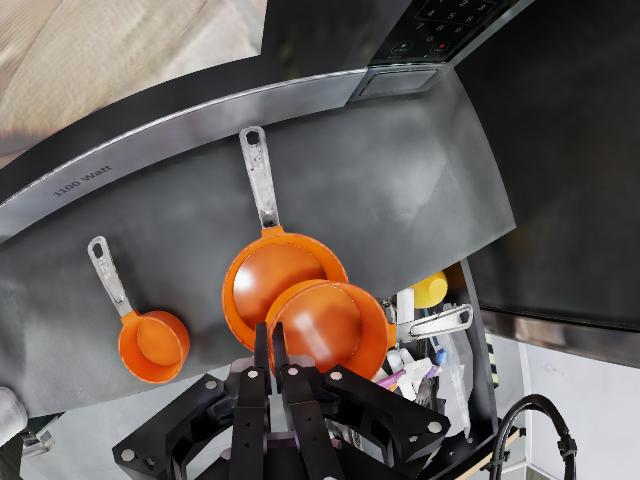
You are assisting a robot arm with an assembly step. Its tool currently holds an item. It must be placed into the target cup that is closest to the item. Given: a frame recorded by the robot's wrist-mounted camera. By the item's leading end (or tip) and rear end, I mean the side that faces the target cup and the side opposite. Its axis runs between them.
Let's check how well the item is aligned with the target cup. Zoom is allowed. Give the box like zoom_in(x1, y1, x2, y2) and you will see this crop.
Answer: zoom_in(160, 180, 460, 480)
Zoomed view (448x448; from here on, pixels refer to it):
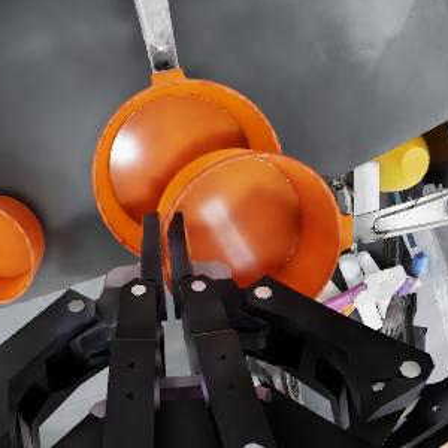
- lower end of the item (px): x=233, y=225
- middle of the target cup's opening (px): x=190, y=177
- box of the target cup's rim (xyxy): [98, 84, 279, 265]
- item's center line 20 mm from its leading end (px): x=246, y=237
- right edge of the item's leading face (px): x=304, y=219
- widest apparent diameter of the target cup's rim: 184 px
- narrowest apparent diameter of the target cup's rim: 180 px
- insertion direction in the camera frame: [-0.23, 0.07, 0.97]
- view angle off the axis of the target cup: 10°
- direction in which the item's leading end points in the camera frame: [-0.28, 0.04, 0.96]
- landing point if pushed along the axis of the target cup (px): x=230, y=222
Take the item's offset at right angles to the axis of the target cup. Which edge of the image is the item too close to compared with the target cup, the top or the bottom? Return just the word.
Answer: bottom
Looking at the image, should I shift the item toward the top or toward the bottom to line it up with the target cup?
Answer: Shift it toward the top of the image.
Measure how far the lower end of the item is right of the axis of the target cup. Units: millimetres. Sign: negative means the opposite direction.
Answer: 18.2
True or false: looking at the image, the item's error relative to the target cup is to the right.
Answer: True
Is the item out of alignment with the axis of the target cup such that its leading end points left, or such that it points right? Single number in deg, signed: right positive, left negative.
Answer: -3
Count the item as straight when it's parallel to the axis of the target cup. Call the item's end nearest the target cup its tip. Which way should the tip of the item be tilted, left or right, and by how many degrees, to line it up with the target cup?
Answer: Right, 3 degrees
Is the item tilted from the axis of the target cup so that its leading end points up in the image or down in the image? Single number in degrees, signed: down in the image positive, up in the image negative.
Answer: -2
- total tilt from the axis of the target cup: 3°
